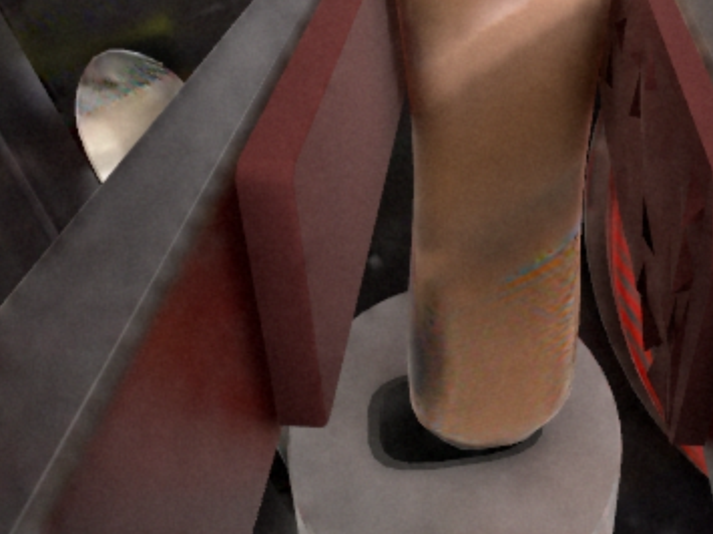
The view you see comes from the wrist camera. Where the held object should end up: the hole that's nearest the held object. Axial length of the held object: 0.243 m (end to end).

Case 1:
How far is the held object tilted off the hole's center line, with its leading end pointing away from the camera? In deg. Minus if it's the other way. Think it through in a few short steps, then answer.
If it were straight, the held object would be seen about 35° from end-on
It's seen about 21° from end-on
Its back end leans 35 - 21 = 14° towards the camera, so its leading end points away from the camera
Answer: 14
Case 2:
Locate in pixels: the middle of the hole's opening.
x=454, y=413
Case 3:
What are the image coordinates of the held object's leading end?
x=488, y=408
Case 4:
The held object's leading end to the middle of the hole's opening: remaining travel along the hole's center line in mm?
5.6 mm
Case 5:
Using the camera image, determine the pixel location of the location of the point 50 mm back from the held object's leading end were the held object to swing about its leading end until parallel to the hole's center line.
x=490, y=189
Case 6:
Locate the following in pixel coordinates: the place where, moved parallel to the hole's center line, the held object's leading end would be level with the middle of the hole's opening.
x=487, y=429
